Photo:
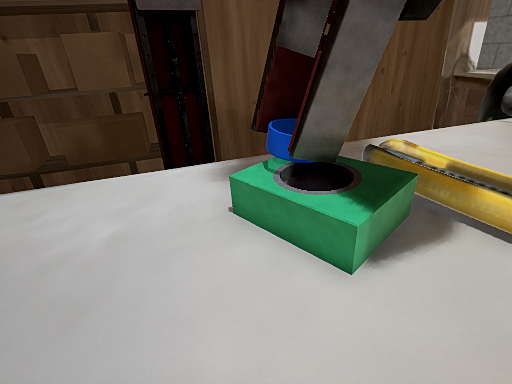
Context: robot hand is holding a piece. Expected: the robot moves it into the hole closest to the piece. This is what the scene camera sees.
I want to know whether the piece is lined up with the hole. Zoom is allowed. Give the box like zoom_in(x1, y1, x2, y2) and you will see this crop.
zoom_in(190, 70, 400, 280)
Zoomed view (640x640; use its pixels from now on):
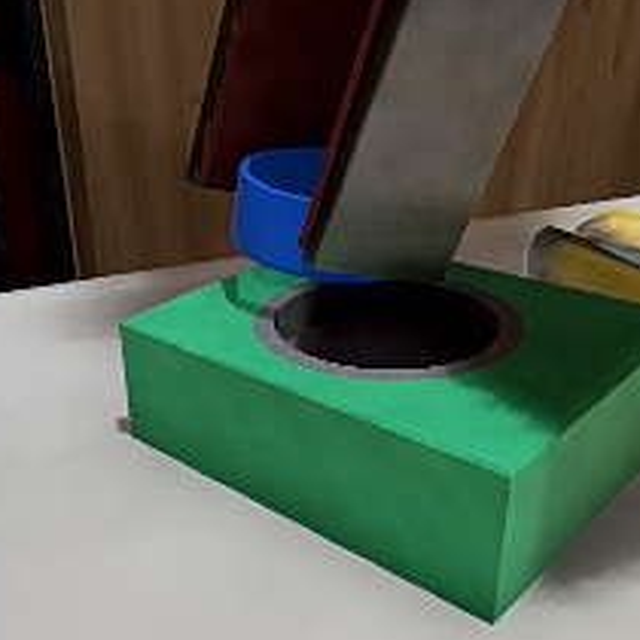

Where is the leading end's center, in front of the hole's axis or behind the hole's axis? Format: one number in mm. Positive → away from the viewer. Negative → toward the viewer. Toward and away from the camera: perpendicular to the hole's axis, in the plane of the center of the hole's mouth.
14

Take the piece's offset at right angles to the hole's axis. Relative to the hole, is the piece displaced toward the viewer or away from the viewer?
Away from the viewer

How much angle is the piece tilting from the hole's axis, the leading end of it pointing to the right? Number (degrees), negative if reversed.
-7

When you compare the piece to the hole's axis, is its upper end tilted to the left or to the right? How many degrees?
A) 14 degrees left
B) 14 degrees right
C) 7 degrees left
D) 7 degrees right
D

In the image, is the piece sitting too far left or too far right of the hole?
Left

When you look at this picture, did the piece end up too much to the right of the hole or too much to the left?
left

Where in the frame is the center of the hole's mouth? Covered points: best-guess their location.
(384, 319)

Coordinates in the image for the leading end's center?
(326, 243)

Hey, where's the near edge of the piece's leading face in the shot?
(322, 281)

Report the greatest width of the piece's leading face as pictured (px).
194

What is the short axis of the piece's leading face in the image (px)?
70

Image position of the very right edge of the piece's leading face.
(425, 253)

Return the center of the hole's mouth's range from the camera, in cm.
14.0 cm

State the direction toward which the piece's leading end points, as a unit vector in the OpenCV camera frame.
[-0.05, 0.87, 0.50]

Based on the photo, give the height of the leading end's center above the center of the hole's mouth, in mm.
8

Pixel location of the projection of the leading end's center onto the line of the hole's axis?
(386, 271)

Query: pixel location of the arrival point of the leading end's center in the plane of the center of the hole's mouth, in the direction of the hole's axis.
(326, 287)
